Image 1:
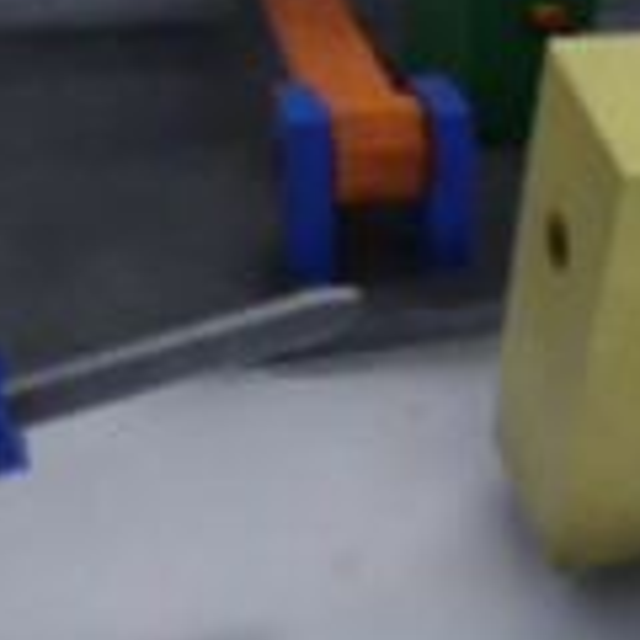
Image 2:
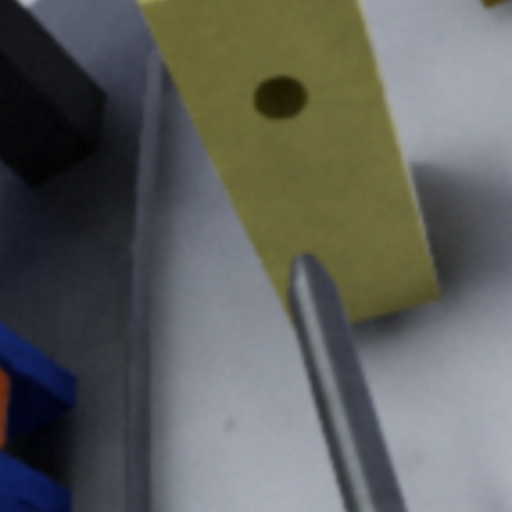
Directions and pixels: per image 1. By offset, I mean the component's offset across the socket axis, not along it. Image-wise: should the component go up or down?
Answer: Up
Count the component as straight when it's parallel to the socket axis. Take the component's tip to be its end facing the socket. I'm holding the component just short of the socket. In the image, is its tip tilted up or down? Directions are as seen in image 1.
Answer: Up
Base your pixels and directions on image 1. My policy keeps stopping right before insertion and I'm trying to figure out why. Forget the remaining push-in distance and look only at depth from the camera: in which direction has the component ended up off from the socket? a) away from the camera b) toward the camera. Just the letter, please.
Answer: a
